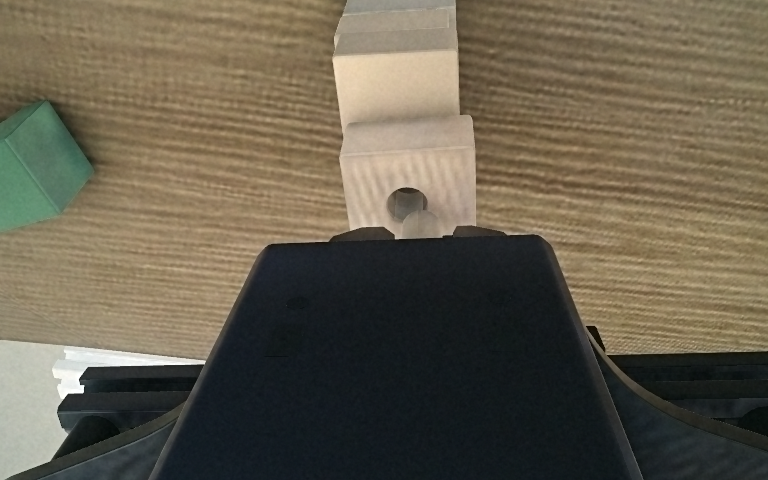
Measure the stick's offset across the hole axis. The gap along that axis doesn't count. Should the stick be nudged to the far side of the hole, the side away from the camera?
No
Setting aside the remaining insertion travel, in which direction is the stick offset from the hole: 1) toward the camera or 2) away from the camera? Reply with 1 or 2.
2
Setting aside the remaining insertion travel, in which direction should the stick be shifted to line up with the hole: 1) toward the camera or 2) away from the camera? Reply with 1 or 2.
1
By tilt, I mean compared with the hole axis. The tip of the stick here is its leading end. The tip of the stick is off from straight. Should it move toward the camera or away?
toward
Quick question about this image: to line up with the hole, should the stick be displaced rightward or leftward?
It should be displaced leftward.
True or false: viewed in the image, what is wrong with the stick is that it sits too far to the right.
True
